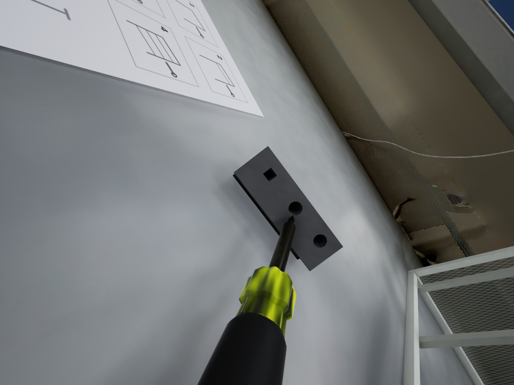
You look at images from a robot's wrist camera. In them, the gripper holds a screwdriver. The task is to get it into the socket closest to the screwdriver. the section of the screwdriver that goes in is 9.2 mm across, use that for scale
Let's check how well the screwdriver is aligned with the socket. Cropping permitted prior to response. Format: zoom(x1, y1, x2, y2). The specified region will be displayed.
zoom(260, 170, 360, 270)
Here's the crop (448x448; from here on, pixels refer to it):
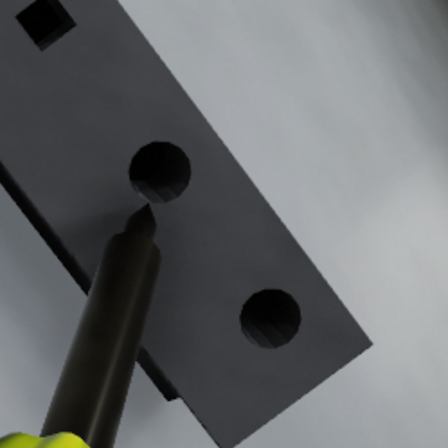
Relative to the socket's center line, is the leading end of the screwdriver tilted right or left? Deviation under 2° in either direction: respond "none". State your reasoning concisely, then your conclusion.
Leading end at (148, 202)
50 mm back along its center line: (82, 420)
If it were straight, that would be at (226, 284)
The difference has a component of 130.7 px left
At about 8.12 px/mm, that's 130.7 / 8.12 = 16.1 mm
Its back end leans asin(16.1 / 50) = 19° that way, so its leading end points right
Answer: Right
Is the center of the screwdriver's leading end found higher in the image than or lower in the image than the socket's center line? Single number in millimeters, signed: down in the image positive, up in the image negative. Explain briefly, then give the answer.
Leading end at (148, 202), socket at (160, 172)
Gap along the axis ≈ 0.5 mm
Pushed straight in, it lands at (148, 202)
Its miss has a component of 29.8 px down in the image
Scale that way ≈ 5.85 px/mm
Offset = 29.8 / 5.85 = 5.1 mm
Answer: +5.1
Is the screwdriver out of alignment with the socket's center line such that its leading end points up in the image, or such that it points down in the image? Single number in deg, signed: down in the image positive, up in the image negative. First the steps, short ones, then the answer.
Leading end at (148, 202)
50 mm back along its center line: (82, 420)
If it were straight, that would be at (226, 284)
The difference has a component of 154.9 px down in the image
At about 7.93 px/mm, that's 154.9 / 7.93 = 19.5 mm
Its back end leans asin(19.5 / 50) = 23° that way, so its leading end points up in the image
Answer: -23
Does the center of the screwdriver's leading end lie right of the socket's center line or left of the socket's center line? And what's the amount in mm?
Left, 1.9 mm
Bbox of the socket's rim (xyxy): [129, 141, 190, 202]
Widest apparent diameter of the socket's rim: 63 px
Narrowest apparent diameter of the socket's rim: 61 px
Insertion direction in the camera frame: [-0.02, -0.09, 1.00]
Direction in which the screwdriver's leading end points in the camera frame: [0.30, -0.47, 0.83]
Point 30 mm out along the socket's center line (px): (202, 207)
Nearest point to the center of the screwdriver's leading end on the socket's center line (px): (160, 172)
